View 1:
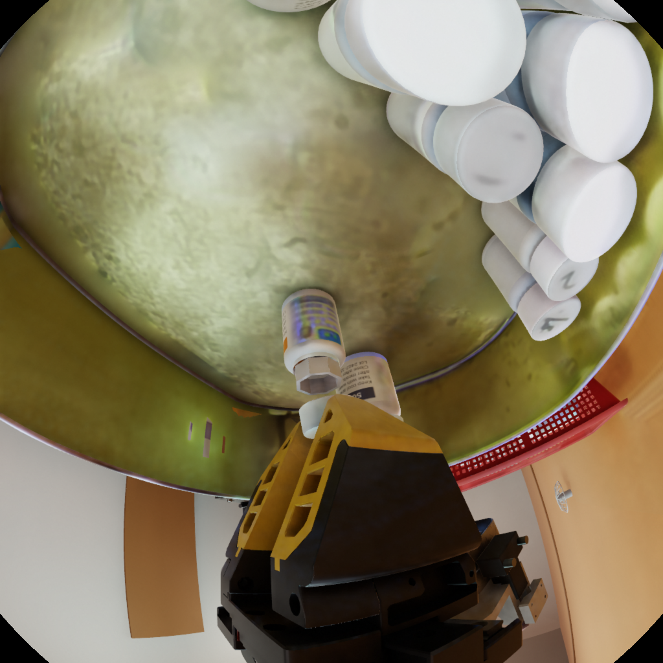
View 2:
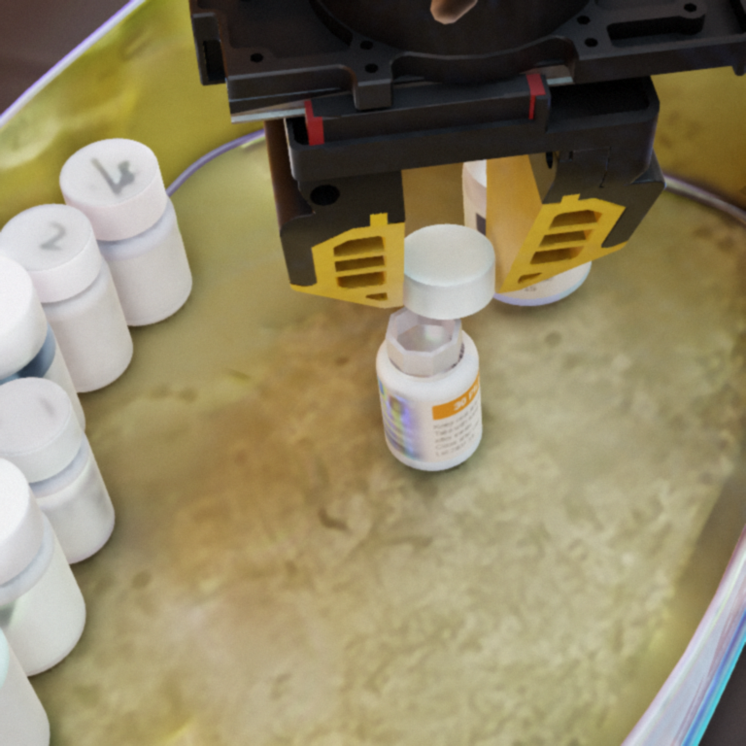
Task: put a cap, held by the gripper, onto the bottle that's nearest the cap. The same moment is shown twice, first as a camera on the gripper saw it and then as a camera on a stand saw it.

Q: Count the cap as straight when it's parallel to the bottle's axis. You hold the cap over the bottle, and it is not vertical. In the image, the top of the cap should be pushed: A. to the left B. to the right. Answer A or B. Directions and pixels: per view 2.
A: A
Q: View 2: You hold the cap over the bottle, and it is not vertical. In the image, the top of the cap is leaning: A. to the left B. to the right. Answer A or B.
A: B
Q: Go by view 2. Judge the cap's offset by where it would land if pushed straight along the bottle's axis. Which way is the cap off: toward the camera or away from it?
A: Away from the camera, 8 mm.
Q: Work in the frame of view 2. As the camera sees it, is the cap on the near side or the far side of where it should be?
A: the far side
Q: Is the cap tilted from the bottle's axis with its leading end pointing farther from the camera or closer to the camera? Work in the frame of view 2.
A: Closer
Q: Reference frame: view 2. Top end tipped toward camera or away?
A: away
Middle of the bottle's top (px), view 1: (318, 384)
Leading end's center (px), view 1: (327, 405)
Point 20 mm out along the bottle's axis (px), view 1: (325, 432)
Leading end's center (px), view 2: (445, 288)
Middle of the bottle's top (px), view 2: (424, 328)
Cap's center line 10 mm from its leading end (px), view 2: (445, 256)
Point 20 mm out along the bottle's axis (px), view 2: (418, 271)
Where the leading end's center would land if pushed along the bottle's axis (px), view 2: (447, 302)
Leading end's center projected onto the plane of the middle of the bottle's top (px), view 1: (325, 394)
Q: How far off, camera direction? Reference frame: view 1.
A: 10 mm too far from the camera.
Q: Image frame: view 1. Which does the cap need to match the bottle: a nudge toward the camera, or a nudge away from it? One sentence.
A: It needs a nudge toward the camera.
